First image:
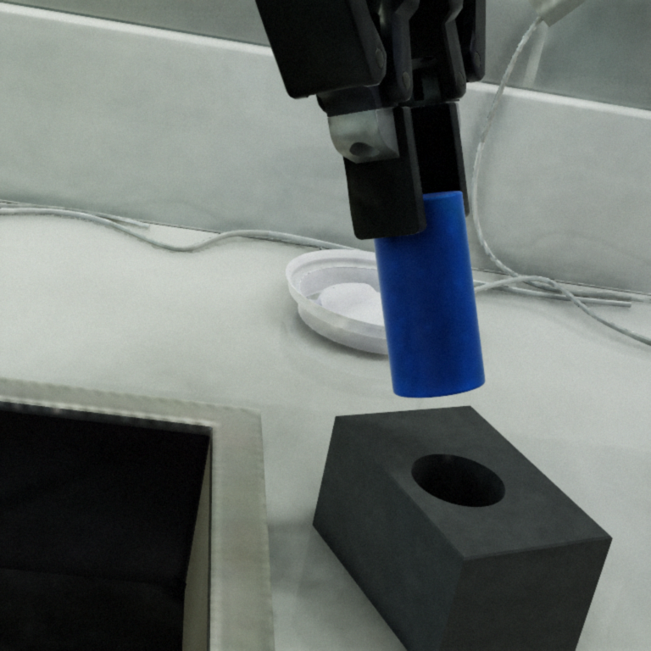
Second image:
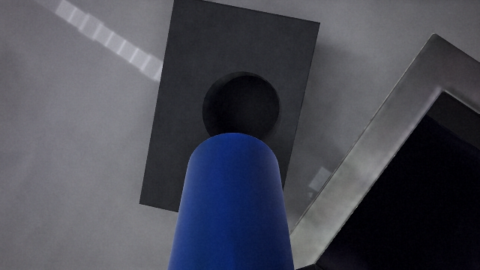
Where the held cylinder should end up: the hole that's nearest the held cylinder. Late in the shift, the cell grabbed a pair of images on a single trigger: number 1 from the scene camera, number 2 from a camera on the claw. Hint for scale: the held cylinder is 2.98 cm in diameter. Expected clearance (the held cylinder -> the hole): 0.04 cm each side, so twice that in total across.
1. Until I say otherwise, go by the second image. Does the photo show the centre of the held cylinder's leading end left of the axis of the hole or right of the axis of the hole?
left
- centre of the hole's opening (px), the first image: [458, 479]
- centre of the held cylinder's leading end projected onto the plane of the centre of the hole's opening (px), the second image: [239, 158]
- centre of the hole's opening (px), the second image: [241, 112]
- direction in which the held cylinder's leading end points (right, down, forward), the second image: [0.00, -0.50, 0.86]
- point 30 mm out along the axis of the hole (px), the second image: [234, 117]
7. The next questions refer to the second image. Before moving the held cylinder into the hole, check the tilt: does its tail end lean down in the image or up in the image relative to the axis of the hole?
down
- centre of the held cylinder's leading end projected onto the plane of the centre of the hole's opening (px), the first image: [423, 451]
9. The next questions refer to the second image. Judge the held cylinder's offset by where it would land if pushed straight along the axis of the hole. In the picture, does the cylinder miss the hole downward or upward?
It misses downward in the picture.
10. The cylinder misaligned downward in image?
Yes
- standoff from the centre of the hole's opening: 24 mm
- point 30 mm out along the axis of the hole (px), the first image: [480, 396]
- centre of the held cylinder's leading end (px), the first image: [439, 387]
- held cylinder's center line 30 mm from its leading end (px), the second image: [231, 240]
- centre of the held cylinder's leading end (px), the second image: [233, 171]
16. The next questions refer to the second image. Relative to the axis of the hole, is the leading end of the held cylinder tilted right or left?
left
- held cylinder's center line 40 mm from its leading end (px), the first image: [423, 263]
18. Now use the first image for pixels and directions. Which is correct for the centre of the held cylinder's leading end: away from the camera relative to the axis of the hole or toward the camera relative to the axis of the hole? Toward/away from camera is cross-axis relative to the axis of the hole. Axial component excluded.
away
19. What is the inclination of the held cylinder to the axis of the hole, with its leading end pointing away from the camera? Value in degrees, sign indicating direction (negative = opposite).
-13
